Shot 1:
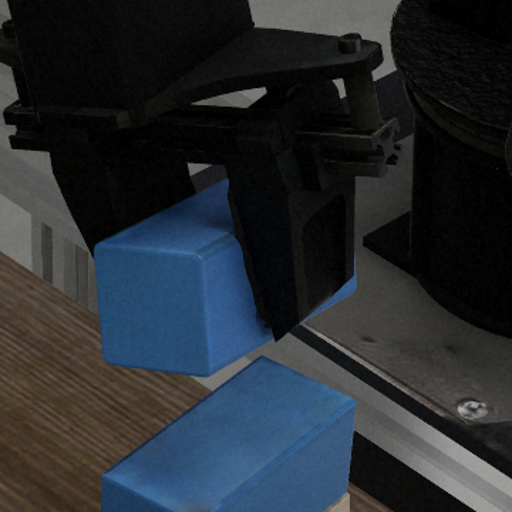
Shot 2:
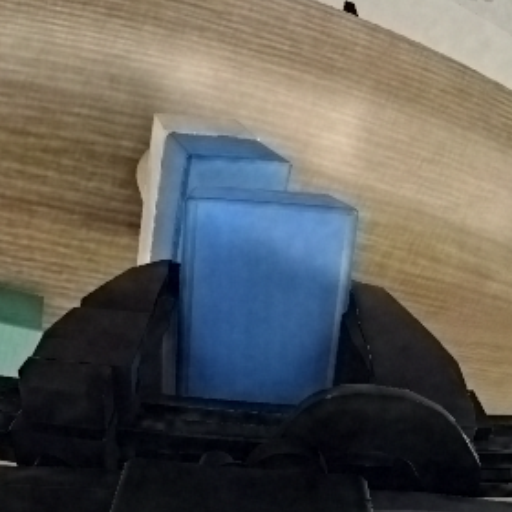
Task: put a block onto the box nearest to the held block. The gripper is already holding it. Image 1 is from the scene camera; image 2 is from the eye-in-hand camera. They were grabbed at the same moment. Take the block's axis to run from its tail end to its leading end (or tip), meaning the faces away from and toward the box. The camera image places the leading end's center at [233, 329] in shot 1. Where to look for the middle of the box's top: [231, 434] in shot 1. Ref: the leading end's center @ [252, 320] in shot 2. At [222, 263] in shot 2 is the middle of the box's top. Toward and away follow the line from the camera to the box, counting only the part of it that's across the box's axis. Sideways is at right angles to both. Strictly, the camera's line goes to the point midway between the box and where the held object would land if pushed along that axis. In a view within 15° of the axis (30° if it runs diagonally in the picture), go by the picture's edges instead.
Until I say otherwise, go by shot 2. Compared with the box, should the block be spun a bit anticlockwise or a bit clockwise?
clockwise

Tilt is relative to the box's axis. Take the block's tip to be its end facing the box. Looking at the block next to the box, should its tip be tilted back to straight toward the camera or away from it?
Its tip should be tilted back toward the camera.

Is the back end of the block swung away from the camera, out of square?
No

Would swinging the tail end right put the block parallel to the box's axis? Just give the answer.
Yes

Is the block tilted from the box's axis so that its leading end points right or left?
Right
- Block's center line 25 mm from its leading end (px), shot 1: [221, 224]
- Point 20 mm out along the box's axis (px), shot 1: [233, 367]
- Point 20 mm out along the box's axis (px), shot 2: [241, 296]
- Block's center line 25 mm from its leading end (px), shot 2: [253, 362]
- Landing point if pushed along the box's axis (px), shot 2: [222, 264]
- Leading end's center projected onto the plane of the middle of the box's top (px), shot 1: [230, 435]
